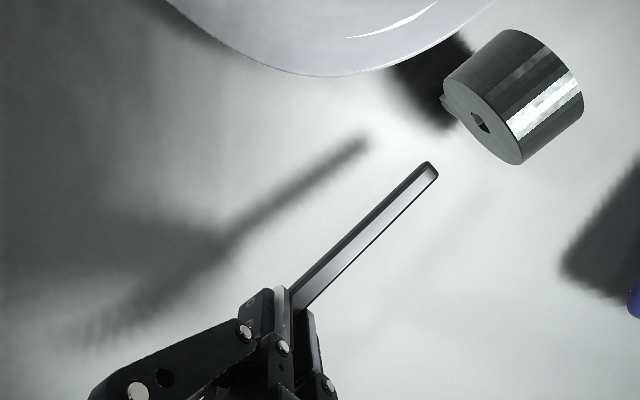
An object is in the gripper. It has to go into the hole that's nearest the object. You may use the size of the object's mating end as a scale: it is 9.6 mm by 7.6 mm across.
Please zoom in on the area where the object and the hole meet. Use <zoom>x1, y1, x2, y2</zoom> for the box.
<zoom>350, 50, 530, 230</zoom>
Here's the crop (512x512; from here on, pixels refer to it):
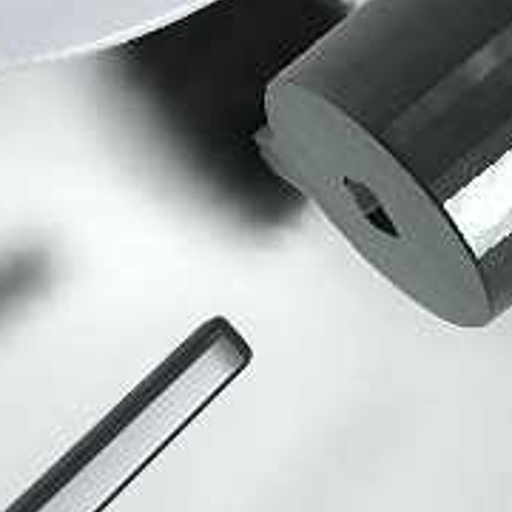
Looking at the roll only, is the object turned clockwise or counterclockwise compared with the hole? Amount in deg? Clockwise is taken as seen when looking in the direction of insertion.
Counterclockwise, 14.0°
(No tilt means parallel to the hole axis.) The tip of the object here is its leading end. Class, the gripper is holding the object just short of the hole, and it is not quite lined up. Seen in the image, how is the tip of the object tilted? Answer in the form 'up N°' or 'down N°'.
up 4.6°
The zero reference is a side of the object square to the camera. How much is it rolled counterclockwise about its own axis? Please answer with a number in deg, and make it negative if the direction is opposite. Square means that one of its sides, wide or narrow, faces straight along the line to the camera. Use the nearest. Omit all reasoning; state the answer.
-19.8
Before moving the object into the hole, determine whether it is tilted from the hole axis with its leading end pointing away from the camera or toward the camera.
Away
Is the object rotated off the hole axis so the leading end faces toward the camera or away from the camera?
Away
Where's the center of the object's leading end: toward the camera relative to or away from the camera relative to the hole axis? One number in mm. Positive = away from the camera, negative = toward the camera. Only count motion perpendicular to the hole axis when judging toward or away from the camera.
-2.5
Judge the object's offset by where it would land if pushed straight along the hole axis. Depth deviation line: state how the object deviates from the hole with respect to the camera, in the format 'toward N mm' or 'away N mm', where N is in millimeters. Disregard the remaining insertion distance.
toward 2.5 mm
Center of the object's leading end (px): (236, 332)
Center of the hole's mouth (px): (370, 207)
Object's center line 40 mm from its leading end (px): (57, 505)
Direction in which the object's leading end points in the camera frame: [0.72, -0.69, 0.03]
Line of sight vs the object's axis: 74.3°
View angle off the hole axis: 74.9°
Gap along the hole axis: 28.8 mm
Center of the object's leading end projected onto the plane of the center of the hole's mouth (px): (382, 213)
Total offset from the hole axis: 3.2 mm
